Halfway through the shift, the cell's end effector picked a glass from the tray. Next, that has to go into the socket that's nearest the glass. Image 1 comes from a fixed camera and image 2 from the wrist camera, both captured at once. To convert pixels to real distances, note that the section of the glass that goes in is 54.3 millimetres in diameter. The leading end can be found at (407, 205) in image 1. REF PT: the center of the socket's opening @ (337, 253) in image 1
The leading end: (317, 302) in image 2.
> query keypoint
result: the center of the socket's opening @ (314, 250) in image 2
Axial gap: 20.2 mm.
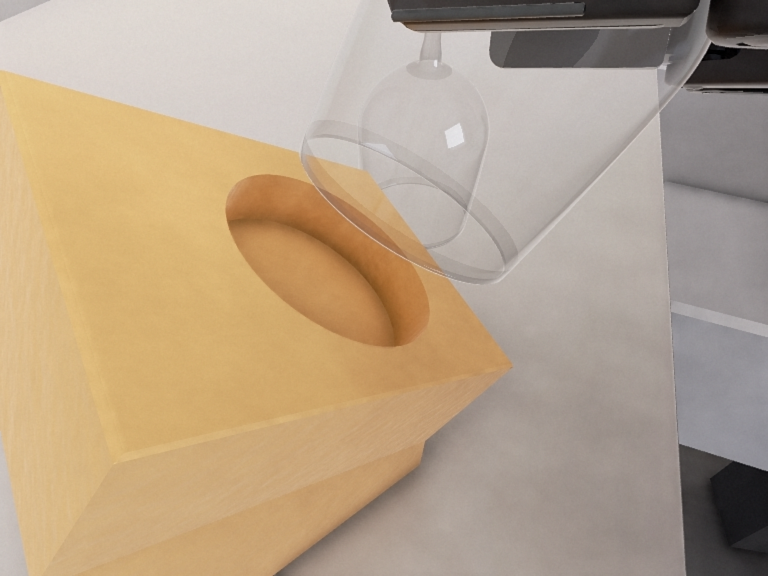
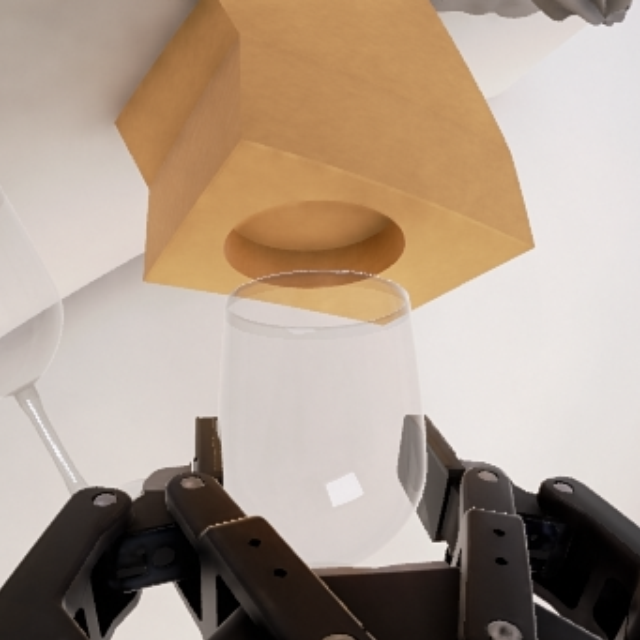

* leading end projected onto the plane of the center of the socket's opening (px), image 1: (356, 268)
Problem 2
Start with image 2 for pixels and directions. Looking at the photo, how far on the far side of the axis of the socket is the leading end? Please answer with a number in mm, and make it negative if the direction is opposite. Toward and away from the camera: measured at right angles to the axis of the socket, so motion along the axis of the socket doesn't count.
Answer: -5.8
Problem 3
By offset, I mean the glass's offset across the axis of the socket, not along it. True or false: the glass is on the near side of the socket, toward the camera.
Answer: True
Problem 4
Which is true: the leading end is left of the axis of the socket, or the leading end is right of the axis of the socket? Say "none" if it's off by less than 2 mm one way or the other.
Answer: none
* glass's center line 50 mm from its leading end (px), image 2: (321, 480)
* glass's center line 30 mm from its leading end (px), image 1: (489, 79)
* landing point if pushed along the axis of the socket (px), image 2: (313, 241)
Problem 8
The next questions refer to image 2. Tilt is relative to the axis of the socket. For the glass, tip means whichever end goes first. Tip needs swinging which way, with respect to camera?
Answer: Away from the camera.
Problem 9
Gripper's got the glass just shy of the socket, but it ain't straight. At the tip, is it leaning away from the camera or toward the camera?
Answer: Toward
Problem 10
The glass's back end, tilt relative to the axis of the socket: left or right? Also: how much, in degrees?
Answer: left, 1°
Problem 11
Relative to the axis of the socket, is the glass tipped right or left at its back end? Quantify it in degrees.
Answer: left, 1°
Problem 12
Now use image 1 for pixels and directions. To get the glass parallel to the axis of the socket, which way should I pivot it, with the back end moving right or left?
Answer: right
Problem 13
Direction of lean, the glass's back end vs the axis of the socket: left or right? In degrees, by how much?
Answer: left, 6°
